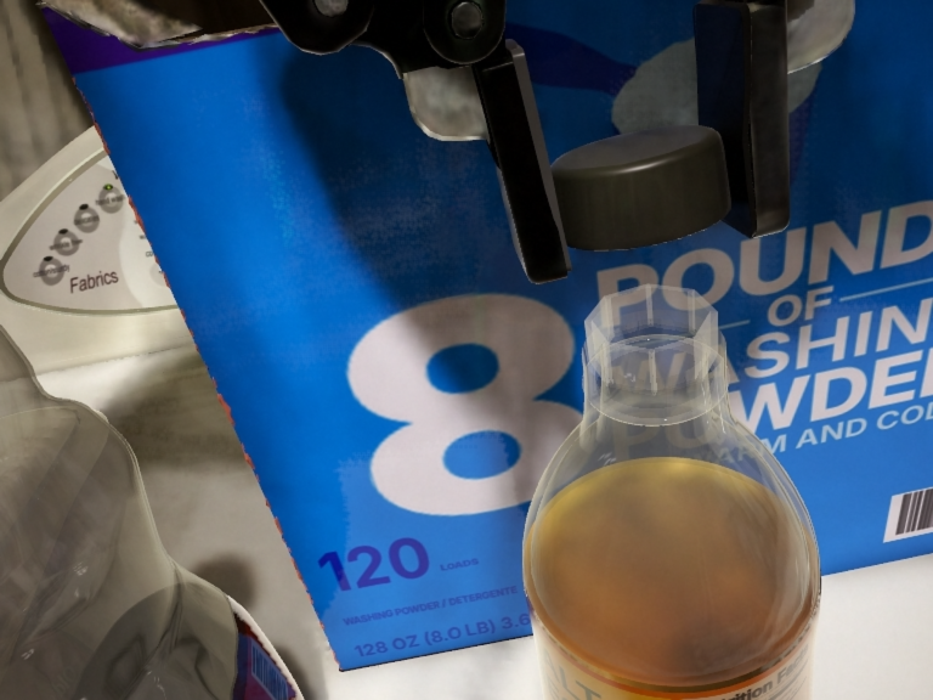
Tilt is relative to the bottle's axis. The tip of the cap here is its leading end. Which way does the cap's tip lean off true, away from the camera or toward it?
Toward

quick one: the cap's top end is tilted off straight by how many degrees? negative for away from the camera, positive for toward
-10°

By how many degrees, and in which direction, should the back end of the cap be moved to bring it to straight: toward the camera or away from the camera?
10°, toward the camera

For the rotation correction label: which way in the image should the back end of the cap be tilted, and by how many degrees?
Right, 5°

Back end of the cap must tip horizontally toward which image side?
Right

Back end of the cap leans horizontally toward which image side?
Left
